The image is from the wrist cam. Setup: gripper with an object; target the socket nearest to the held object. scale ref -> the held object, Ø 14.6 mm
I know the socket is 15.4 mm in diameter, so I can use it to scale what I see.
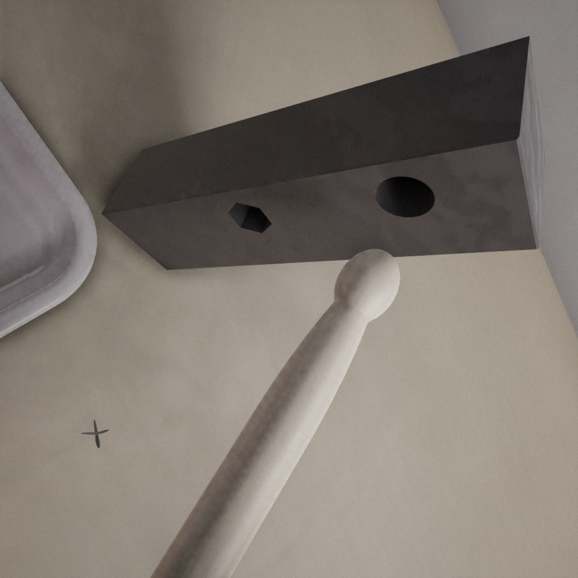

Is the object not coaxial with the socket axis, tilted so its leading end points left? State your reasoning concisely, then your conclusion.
Leading end at [386, 253]
50 mm back along its center line: [278, 430]
If it were straight, that would be at [335, 454]
The difference has a component of 64.4 px left
At about 4.72 px/mm, that's 64.4 / 4.72 = 13.6 mm
Its tail end leans asin(13.6 / 50) = 16° that way, so its leading end points right
Answer: no
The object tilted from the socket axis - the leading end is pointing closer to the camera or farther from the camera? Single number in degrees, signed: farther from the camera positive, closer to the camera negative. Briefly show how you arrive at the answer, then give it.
If it were straight, the object would be seen about 55° from end-on
It's seen about 67° from end-on
Its tail end leans 67 - 55 = 12° farther from the camera, so its leading end points closer to the camera
Answer: -12
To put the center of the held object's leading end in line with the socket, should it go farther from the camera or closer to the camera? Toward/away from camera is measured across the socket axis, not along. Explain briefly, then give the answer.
Leading end at [386, 253], socket at [404, 197]
Gap along the axis ≈ 16.6 mm
Pushed straight in, it lands at [398, 203]
Its miss has a component of 6.3 px farther from the camera
Scale that way ≈ 2.57 px/mm
Offset = 6.3 / 2.57 = 2.5 mm
Answer: closer
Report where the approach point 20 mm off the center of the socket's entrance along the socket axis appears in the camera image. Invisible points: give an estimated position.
[389, 260]
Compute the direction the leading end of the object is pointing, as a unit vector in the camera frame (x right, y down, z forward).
[0.53, -0.82, 0.22]
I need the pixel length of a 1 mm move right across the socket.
3.9
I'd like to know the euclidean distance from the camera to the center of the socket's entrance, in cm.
12.5 cm
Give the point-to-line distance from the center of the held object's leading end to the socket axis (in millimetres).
2.7 mm
